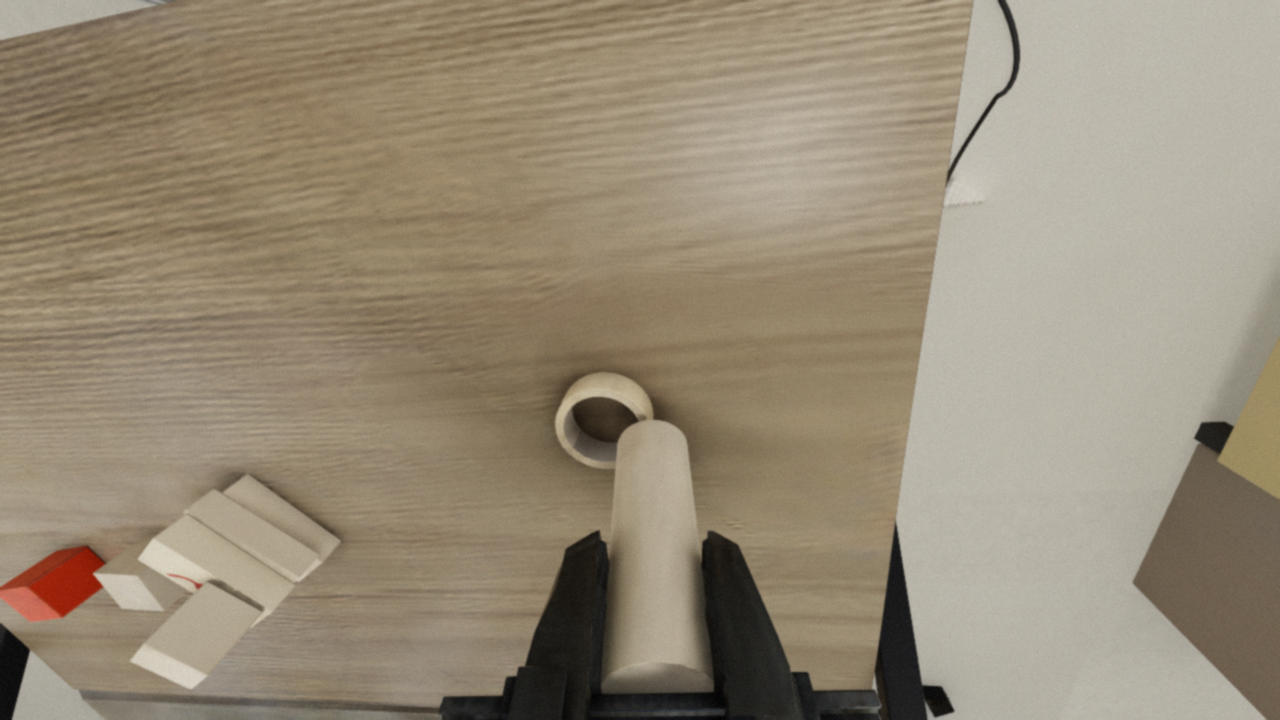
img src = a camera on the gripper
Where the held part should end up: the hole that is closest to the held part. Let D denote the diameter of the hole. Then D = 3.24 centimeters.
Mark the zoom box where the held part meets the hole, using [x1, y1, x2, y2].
[380, 310, 790, 720]
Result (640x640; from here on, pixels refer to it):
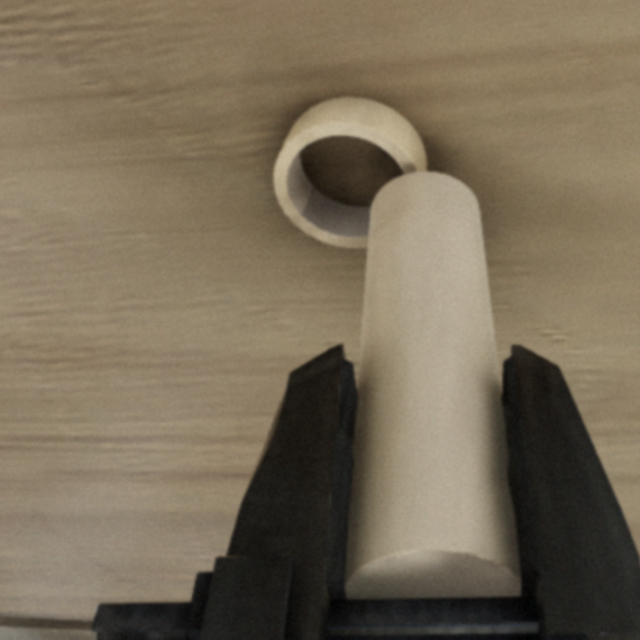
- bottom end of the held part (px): (425, 214)
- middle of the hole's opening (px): (346, 188)
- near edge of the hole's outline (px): (356, 137)
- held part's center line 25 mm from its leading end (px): (426, 285)
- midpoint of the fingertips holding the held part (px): (427, 378)
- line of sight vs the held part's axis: 41°
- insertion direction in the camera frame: [0.11, -0.43, 0.89]
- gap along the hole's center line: 2.5 mm
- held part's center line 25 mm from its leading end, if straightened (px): (416, 278)
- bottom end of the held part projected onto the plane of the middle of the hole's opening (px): (425, 208)
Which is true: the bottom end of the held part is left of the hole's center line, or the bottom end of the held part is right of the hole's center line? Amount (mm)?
22.0 mm right
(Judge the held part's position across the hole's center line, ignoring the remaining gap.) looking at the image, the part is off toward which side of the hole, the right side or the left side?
the right side
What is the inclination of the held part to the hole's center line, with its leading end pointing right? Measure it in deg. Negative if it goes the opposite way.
-7
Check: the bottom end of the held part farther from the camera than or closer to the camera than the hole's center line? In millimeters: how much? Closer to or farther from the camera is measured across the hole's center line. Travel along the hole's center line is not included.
0.6 mm farther
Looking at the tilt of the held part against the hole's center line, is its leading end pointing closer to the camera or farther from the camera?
closer
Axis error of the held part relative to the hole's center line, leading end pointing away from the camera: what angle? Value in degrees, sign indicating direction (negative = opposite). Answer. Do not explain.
-3
